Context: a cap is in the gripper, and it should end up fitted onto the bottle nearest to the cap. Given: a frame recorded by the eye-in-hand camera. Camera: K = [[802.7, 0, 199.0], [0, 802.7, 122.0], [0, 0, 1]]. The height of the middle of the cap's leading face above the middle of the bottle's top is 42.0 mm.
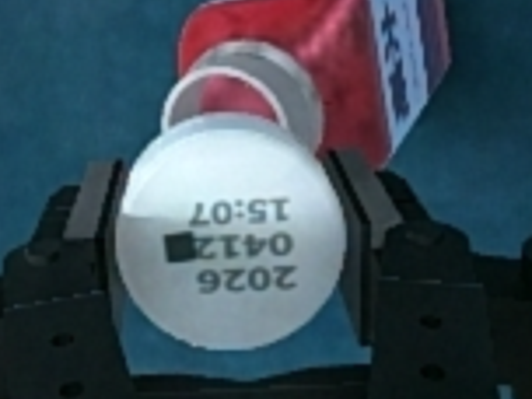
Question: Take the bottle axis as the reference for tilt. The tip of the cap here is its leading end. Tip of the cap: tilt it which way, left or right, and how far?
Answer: 24° to the right
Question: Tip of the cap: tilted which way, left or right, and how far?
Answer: 24° to the left
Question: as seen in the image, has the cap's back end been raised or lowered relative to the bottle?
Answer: it's been raised.
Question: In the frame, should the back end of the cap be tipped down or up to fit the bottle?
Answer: down
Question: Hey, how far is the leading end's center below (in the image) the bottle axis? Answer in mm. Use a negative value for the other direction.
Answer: 1.3
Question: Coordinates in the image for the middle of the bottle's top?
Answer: [223, 134]
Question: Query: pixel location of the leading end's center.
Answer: [227, 216]
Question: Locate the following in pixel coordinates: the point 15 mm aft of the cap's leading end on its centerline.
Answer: [230, 240]
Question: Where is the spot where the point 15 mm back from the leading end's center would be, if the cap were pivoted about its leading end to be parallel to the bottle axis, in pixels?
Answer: [194, 248]
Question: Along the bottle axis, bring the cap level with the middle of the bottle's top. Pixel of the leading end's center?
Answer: [294, 149]
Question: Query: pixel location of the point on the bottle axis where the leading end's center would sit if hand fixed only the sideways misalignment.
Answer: [142, 194]
